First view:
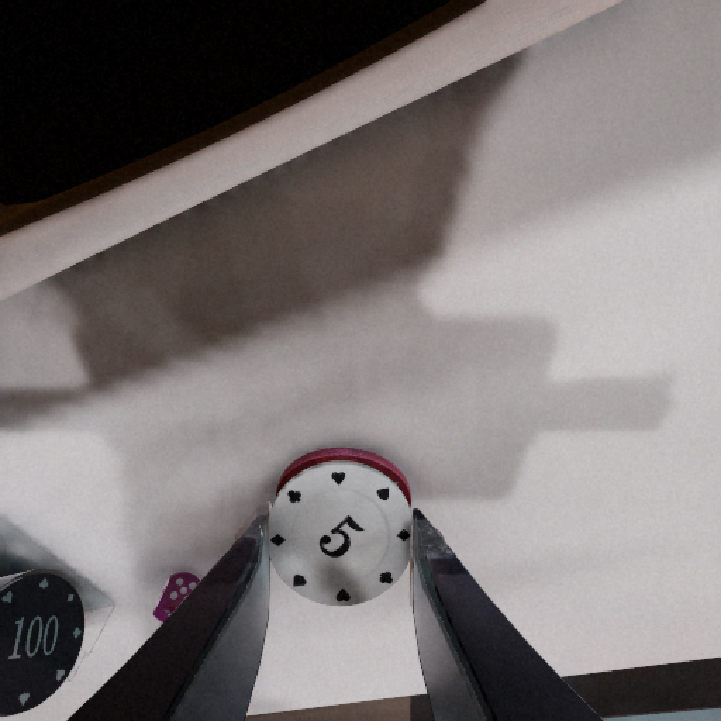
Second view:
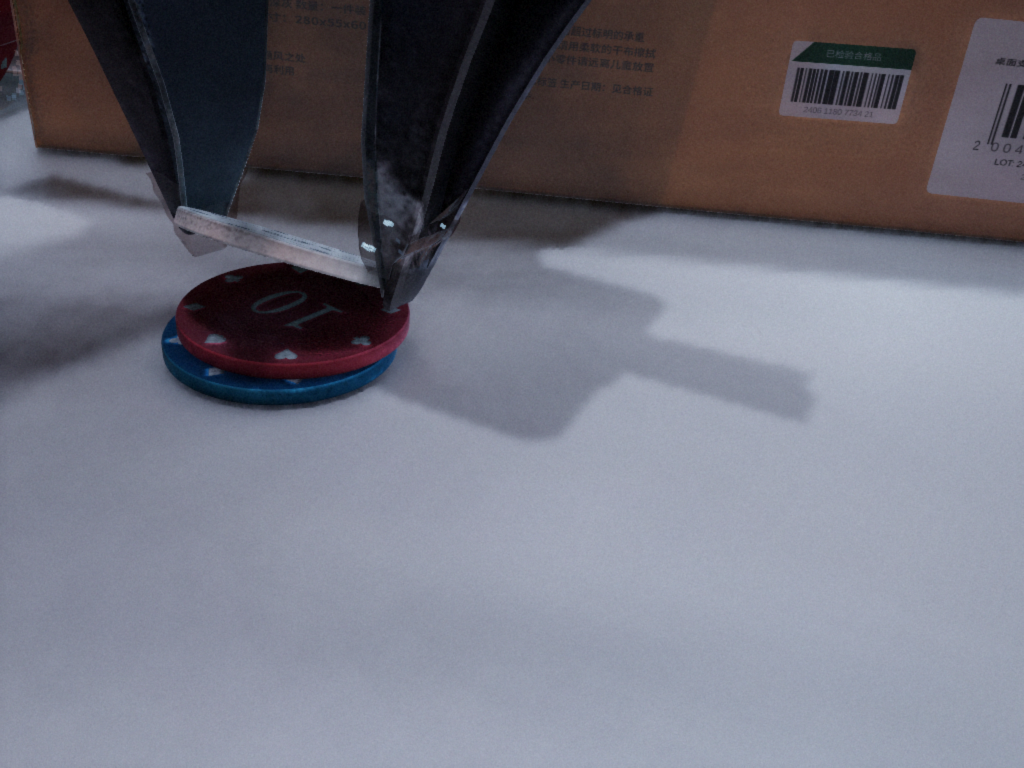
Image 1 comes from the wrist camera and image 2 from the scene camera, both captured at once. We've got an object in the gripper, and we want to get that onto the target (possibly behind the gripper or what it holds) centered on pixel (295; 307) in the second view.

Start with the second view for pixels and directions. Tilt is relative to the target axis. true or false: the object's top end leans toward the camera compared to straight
false

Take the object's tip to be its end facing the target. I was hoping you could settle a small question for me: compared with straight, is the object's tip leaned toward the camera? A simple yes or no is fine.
Yes
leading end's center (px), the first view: (340, 530)
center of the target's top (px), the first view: (343, 503)
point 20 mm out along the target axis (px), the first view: (338, 572)
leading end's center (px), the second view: (293, 258)
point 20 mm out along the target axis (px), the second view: (290, 195)
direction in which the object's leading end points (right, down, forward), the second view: [-0.29, 0.95, 0.11]
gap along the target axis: 8.9 mm
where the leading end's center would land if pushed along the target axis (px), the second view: (295, 306)
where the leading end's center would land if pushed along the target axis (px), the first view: (342, 502)
